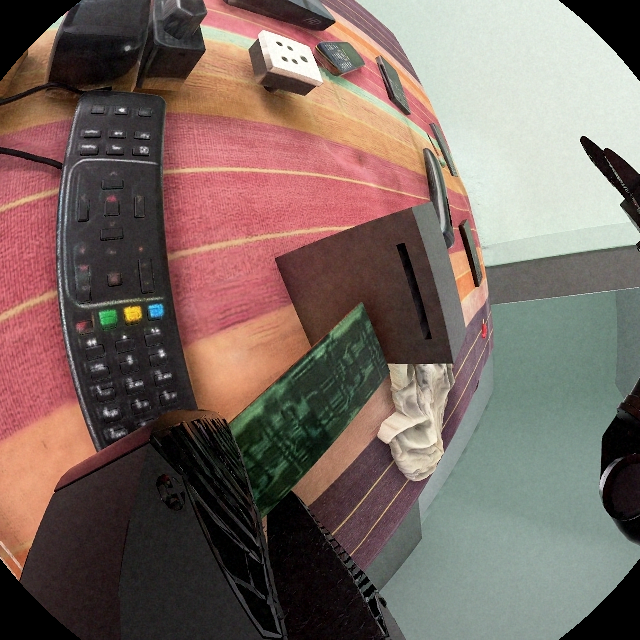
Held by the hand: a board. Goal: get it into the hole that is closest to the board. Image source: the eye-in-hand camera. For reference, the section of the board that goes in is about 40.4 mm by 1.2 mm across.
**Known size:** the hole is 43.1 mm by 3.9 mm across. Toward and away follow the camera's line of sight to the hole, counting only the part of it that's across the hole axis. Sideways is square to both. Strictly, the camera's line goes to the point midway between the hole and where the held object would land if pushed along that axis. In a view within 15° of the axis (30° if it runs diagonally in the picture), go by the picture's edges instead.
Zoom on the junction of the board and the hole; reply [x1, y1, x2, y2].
[170, 160, 540, 530]
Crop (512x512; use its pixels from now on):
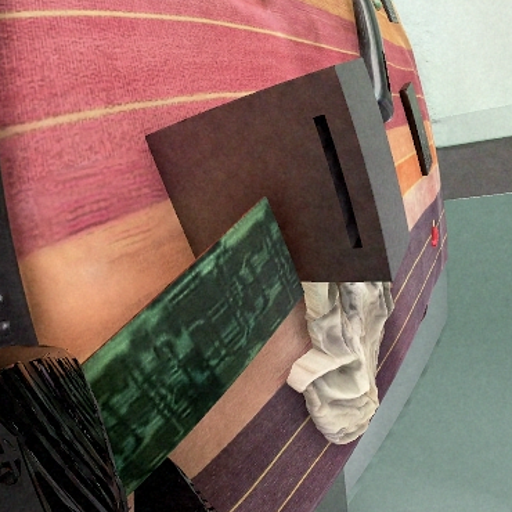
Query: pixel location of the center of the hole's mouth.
[340, 185]
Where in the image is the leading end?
[286, 247]
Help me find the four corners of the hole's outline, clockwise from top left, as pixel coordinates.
[312, 117], [324, 114], [362, 248], [351, 248]
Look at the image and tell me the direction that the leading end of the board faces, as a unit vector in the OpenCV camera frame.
[0.63, -0.55, 0.54]
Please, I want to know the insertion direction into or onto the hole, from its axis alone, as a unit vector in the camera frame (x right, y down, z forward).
[0.61, -0.44, 0.66]
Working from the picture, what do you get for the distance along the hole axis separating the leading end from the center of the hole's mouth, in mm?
5.4 mm
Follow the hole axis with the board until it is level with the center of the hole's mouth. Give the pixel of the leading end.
[293, 240]
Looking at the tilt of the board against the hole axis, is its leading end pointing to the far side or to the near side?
near side
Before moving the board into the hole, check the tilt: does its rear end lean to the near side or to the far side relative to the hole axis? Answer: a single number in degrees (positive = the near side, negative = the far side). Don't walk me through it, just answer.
-10
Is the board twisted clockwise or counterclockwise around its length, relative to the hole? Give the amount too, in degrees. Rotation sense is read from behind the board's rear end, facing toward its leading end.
clockwise, 2 degrees
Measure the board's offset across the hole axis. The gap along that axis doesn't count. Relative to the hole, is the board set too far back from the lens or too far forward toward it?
Too far back from the lens, 28.4 mm.
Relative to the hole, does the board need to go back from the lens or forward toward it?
Forward toward the lens, 28.4 mm.
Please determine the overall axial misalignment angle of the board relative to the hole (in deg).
10 degrees
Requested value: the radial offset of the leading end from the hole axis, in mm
28.4 mm
